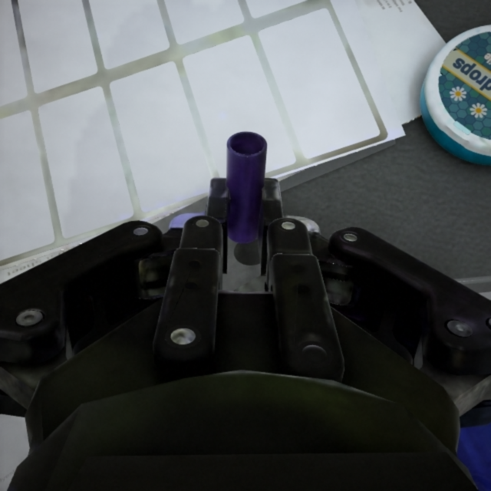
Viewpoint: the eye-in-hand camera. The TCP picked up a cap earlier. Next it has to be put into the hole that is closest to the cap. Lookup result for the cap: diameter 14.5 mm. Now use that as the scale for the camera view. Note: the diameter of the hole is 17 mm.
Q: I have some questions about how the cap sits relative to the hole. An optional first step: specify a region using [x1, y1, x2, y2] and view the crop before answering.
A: [140, 130, 330, 320]
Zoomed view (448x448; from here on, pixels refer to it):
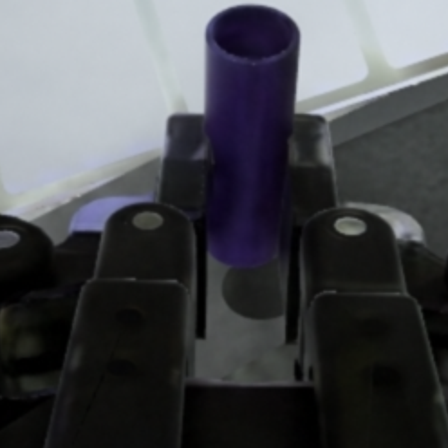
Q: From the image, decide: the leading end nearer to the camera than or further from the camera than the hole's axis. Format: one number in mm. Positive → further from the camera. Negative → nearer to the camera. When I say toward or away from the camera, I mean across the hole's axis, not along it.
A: -4
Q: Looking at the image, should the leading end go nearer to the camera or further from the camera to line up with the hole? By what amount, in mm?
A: further, 4 mm
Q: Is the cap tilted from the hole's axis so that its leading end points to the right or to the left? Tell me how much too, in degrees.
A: left, 9.9°
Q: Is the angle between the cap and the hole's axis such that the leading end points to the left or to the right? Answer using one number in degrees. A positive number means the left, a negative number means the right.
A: 9.9
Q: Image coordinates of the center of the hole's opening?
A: (265, 284)
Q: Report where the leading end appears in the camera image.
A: (243, 237)
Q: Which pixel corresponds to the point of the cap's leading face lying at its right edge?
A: (283, 234)
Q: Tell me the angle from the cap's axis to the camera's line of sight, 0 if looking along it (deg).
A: 42.0°
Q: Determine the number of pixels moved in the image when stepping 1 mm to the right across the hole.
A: 5.2
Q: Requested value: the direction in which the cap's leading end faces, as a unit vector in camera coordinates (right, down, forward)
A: [-0.03, 0.64, 0.76]
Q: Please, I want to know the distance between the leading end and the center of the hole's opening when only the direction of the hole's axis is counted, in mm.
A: 18 mm
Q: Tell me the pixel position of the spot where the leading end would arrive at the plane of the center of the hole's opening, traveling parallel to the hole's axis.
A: (256, 300)
